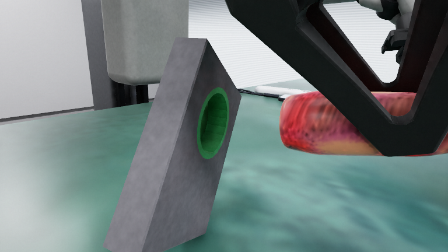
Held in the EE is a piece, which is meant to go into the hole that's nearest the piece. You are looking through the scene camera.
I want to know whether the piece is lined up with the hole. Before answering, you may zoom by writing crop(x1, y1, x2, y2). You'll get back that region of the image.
crop(100, 0, 330, 230)
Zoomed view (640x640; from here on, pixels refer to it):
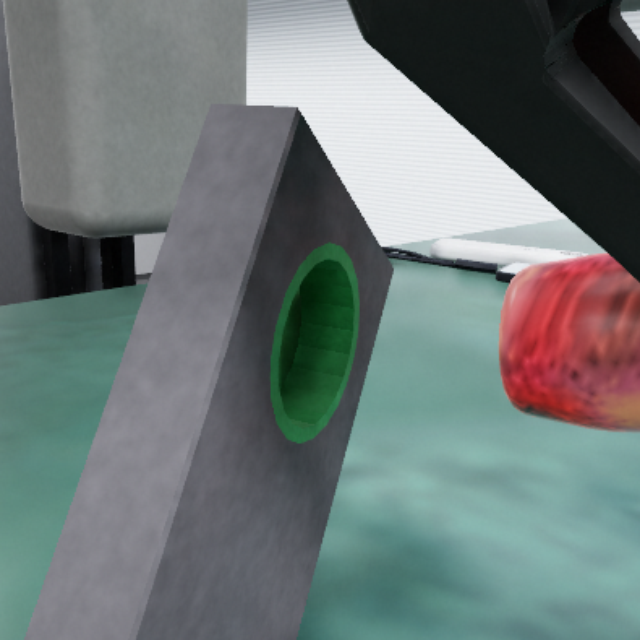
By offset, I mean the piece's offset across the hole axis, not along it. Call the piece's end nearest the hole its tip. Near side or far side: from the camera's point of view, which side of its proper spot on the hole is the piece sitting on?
Far side
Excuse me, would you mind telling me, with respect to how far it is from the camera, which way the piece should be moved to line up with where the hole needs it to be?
Nearer the camera
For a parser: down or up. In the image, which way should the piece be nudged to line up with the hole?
down
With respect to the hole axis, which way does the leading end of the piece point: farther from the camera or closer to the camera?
Farther
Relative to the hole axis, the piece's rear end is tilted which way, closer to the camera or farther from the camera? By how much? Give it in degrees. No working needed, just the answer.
9.6 deg closer
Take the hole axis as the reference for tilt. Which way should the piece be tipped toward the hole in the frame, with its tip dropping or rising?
rising
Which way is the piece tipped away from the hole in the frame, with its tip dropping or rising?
dropping
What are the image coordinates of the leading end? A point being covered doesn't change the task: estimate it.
(515, 340)
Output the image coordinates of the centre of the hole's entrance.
(320, 344)
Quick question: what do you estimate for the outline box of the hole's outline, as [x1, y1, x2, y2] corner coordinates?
[279, 258, 354, 428]
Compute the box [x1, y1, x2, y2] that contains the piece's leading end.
[494, 269, 533, 410]
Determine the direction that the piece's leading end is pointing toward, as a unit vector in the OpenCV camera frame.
[-0.86, -0.03, 0.52]
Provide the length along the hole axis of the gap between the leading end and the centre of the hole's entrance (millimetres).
33
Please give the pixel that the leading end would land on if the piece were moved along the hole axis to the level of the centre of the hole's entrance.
(347, 312)
